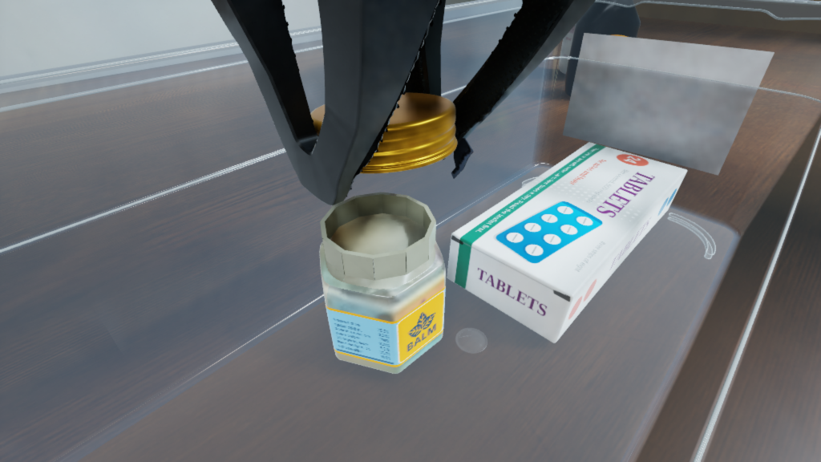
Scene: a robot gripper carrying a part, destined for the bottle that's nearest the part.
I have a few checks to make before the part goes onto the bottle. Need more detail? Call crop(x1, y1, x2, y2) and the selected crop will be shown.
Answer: crop(290, 60, 510, 280)
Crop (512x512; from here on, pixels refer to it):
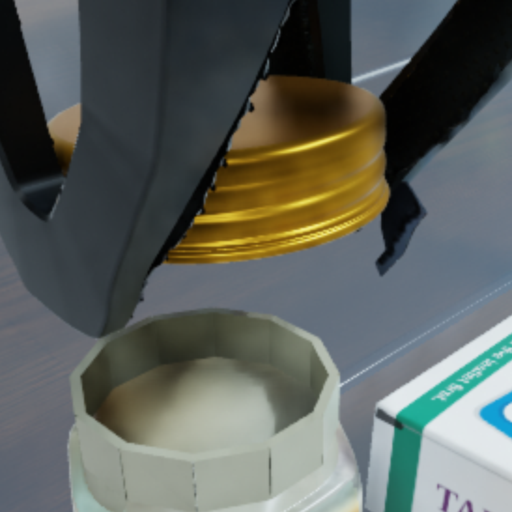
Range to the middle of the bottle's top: 12.3 cm
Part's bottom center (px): (222, 203)
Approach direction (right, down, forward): [0.01, 0.81, 0.58]
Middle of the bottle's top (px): (204, 375)
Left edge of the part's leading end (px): (55, 217)
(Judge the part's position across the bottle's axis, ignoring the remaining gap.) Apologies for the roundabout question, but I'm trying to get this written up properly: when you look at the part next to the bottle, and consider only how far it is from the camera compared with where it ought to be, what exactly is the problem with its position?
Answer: It's too far from the camera
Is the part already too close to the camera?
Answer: No
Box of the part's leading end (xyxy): [53, 156, 389, 266]
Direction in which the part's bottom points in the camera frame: [0.06, 0.87, 0.50]
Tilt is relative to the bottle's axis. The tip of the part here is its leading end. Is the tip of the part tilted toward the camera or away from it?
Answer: toward
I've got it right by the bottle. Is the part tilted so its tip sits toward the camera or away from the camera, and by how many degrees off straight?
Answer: Tip toward the camera, 6°
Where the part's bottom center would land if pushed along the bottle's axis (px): (230, 348)
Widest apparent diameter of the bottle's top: 266 px
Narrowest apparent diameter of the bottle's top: 149 px
